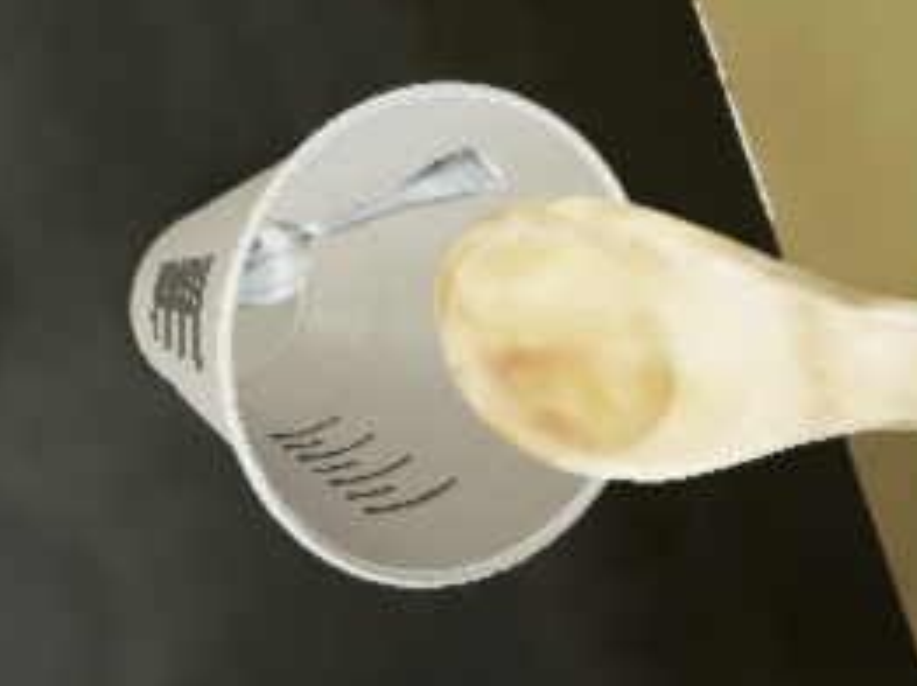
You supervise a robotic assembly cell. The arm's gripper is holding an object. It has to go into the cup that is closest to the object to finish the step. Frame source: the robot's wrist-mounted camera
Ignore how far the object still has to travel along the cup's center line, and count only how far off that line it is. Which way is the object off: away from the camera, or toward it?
toward

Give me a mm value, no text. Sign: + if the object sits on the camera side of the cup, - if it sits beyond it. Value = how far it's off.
8

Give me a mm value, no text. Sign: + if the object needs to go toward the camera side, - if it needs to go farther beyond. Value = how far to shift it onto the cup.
-8

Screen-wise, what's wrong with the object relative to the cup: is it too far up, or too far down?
It's too far down on the screen.

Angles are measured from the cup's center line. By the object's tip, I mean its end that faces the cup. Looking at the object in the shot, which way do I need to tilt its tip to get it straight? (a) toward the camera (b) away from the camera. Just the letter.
b

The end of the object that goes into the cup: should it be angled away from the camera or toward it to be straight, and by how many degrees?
Away from the camera, 8°

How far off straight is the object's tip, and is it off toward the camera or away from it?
8°, toward the camera
